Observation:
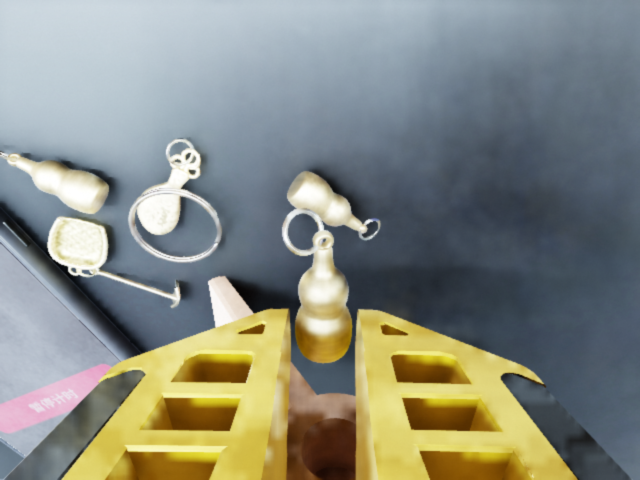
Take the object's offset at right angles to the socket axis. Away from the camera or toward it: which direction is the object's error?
Away from the camera.

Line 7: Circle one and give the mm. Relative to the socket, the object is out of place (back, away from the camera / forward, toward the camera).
Back, away from the camera, 8 mm

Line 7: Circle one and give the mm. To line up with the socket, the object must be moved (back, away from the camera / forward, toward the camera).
Forward, toward the camera, 8 mm

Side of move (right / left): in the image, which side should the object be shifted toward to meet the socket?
Right
